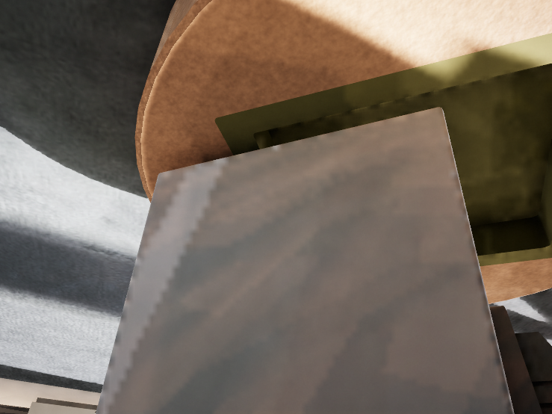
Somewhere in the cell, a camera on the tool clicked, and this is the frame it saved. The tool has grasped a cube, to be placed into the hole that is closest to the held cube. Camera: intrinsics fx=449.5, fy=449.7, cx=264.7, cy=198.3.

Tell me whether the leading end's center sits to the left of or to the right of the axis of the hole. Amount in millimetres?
27 mm left

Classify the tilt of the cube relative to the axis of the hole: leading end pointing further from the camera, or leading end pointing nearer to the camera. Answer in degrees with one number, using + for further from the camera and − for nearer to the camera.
+1

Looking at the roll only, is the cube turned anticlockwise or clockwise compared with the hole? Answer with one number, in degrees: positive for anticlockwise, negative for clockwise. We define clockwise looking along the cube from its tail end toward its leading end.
+1

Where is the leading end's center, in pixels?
(323, 225)

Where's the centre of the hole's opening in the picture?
(419, 197)

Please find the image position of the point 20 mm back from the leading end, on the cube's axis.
(326, 288)

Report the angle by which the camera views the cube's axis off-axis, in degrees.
55

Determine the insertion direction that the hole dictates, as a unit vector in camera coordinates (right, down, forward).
[0.06, -0.78, 0.62]

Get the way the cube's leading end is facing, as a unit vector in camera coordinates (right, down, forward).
[0.05, -0.78, 0.63]

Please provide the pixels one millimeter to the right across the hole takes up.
3.7

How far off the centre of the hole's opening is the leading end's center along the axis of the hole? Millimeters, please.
7 mm

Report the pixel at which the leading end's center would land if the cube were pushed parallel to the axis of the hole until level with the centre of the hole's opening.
(323, 207)

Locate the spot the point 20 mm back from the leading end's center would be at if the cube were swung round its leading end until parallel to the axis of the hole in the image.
(325, 288)

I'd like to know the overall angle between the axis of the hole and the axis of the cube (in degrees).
1
